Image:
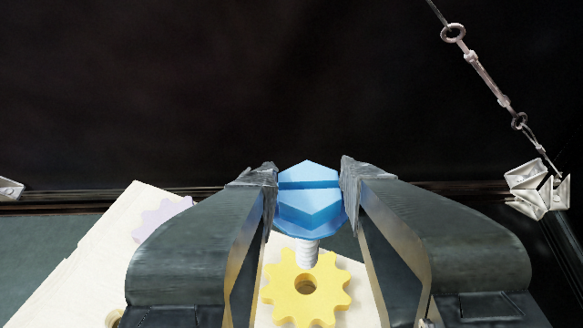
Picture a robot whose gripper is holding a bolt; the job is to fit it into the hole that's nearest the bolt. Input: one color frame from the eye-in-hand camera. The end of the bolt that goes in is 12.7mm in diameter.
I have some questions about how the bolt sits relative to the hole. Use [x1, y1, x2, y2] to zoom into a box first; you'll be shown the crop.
[250, 168, 410, 328]
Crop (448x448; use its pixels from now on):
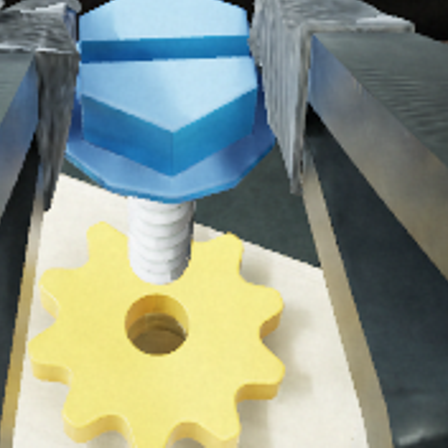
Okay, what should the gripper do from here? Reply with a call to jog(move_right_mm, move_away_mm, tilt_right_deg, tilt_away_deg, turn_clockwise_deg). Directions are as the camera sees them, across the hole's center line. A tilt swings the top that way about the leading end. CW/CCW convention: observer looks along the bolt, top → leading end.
jog(0.0, 4.2, 1, -1, 0)
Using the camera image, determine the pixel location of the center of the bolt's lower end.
(160, 256)
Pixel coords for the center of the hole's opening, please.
(157, 323)
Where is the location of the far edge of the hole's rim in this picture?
(158, 293)
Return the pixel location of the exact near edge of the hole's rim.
(155, 355)
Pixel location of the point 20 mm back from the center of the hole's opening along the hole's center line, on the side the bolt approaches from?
(159, 279)
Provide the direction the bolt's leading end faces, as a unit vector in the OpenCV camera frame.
[0.02, 0.67, 0.74]
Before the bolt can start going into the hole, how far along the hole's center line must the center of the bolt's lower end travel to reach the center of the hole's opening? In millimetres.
37.4 mm
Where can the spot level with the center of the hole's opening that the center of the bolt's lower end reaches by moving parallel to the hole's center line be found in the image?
(156, 343)
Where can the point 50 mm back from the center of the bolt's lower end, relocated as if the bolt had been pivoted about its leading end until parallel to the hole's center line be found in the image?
(168, 91)
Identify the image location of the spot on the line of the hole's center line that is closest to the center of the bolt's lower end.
(161, 235)
